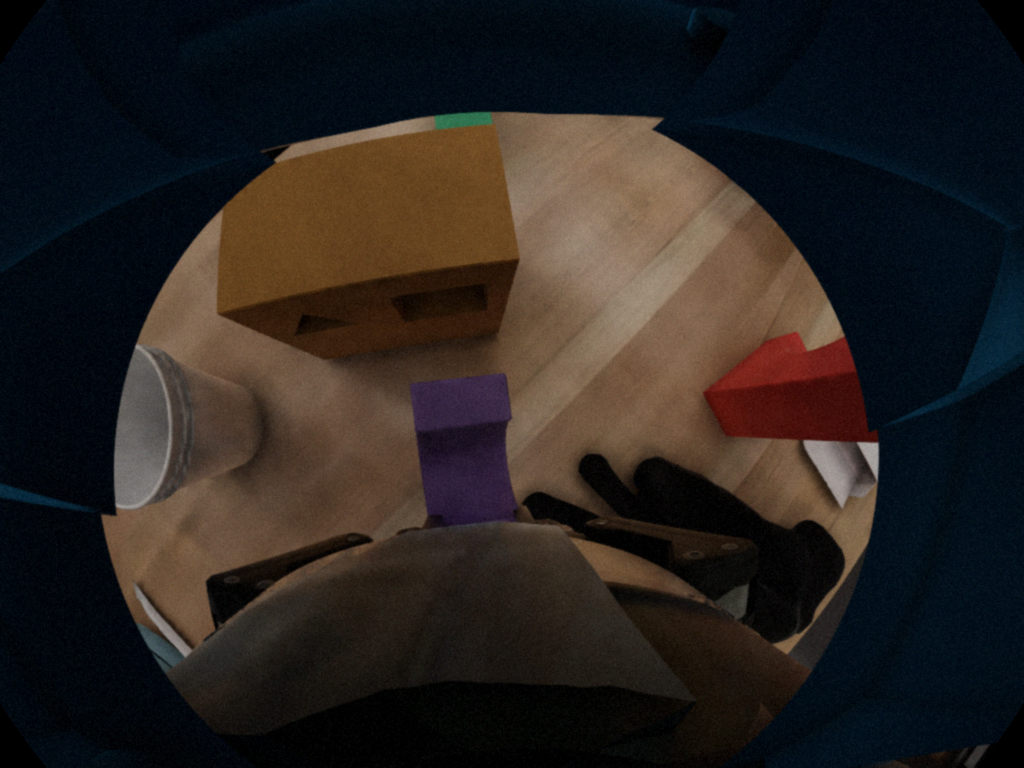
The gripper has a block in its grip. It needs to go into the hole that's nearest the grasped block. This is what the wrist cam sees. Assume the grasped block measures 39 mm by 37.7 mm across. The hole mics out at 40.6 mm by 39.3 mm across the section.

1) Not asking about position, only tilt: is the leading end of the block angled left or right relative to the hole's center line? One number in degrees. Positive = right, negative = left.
1

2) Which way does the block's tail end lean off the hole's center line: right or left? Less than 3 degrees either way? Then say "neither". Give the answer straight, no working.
neither

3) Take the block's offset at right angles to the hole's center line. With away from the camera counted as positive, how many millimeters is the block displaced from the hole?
6 mm

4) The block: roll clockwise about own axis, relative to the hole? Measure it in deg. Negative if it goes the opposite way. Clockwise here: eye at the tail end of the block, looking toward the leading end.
8

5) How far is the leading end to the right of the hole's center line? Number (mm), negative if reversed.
0

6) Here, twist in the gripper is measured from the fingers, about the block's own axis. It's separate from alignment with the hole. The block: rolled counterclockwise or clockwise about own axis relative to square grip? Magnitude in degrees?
clockwise, 8 degrees

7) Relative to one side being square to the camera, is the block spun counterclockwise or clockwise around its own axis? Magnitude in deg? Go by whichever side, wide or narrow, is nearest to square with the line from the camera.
clockwise, 6 degrees
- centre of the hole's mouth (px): (442, 304)
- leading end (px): (454, 383)
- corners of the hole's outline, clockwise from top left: (388, 297), (490, 282), (486, 310), (405, 322)
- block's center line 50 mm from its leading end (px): (469, 498)
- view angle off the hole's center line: 74 degrees
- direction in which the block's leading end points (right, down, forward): [-0.13, -0.99, 0.08]
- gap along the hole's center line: 33 mm
